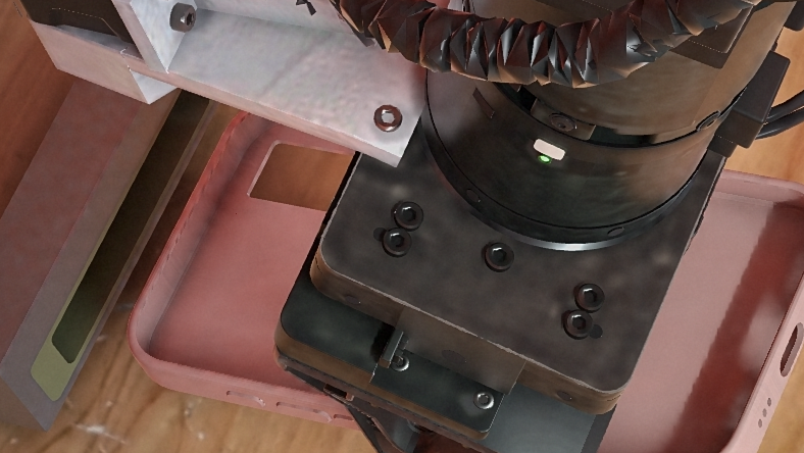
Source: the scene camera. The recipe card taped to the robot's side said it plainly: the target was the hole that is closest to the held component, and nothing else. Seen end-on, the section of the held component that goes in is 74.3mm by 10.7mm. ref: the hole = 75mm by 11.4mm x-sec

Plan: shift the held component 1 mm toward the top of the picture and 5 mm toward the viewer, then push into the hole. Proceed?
No. That move goes the wrong way. Shift the held component 1 mm toward the top of the picture and 5 mm away from the viewer. Then push it straight in.

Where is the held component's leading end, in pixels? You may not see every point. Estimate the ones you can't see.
(185, 230)

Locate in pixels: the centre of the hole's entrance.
(132, 216)

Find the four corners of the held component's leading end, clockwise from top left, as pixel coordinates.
(233, 108), (250, 134), (137, 354), (119, 329)

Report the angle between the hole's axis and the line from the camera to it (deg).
55°

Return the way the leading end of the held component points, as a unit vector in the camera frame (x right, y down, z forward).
[-0.86, -0.16, 0.48]

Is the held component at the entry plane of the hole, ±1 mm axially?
no

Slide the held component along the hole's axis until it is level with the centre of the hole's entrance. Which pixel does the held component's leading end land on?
(120, 217)
